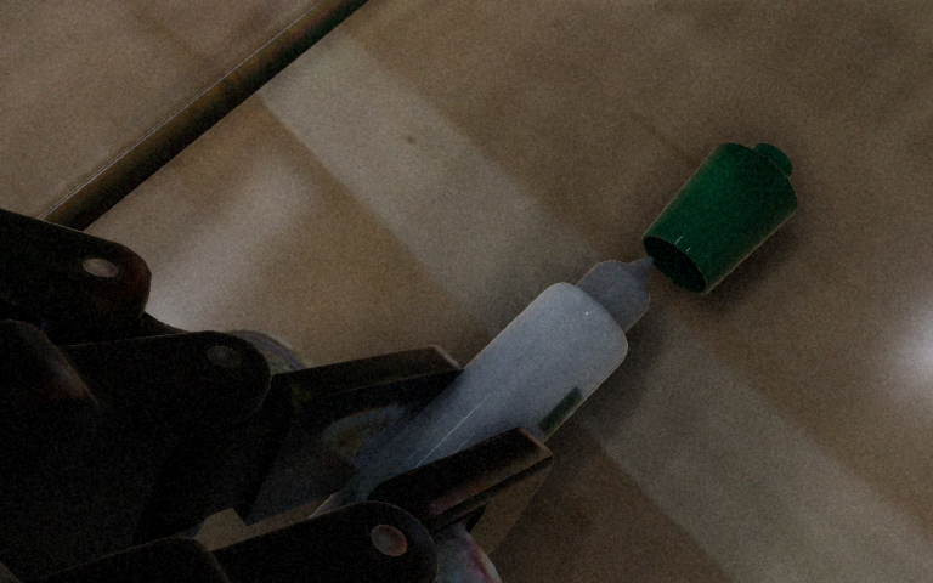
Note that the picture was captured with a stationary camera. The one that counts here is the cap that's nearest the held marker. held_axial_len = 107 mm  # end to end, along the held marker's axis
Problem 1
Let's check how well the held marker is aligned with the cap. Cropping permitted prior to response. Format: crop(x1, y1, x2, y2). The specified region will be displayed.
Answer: crop(410, 180, 700, 470)
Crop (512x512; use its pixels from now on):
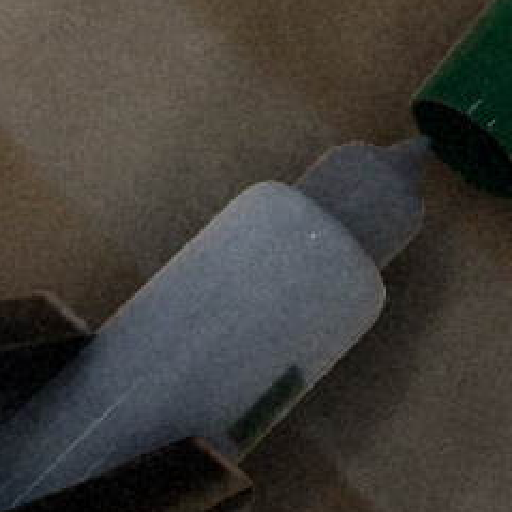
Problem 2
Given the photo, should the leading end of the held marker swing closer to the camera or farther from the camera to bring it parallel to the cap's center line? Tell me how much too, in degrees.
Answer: closer, 4°
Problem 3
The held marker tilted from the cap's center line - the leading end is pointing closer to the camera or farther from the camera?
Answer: farther
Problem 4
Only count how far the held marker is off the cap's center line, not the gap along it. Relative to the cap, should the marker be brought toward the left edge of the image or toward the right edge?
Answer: It should be brought toward the right edge.
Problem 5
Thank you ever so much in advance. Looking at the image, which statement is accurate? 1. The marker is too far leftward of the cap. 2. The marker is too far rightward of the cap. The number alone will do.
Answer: 1
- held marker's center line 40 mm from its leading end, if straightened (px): [144, 433]
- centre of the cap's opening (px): [466, 149]
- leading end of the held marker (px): [426, 138]
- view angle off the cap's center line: 69°
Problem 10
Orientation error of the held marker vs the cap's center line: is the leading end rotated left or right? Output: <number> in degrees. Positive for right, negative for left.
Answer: 1
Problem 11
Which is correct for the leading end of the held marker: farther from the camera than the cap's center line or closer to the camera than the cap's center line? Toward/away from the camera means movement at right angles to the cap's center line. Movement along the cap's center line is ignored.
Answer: closer
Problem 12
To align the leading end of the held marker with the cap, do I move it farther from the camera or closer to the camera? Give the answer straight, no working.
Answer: farther
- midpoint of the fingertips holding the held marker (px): [103, 464]
